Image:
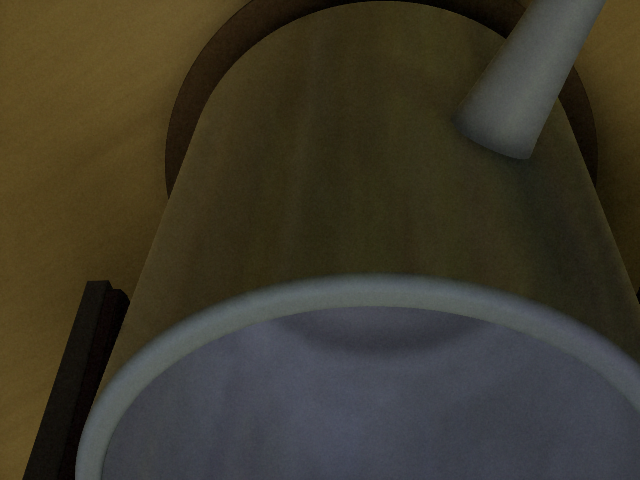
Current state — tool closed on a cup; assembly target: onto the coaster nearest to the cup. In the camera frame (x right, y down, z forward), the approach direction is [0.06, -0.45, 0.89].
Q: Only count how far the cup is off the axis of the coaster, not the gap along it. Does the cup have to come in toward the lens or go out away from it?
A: out
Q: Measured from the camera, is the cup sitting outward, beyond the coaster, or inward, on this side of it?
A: Inward
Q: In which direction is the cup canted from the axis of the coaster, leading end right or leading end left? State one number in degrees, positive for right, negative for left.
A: 1
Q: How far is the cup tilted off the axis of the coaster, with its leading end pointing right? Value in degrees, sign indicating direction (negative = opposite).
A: 1
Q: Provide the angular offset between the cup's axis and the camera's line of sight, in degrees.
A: 27
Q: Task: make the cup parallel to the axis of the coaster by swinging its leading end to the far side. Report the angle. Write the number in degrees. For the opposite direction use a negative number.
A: 4
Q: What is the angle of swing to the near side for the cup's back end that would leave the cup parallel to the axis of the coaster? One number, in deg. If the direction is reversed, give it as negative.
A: 4
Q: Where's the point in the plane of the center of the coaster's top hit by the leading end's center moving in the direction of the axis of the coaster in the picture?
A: [378, 183]
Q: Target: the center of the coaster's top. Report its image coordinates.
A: [377, 186]
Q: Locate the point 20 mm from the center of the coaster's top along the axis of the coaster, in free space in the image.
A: [378, 223]
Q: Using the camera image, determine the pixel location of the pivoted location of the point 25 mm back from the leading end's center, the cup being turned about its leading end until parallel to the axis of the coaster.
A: [380, 242]
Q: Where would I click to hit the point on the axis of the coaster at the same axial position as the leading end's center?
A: [377, 196]
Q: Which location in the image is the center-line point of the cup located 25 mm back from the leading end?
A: [378, 250]
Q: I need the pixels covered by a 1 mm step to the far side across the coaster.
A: 4.0
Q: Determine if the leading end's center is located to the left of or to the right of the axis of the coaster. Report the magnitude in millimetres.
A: 0.3 mm right
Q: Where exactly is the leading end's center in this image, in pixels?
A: [379, 192]
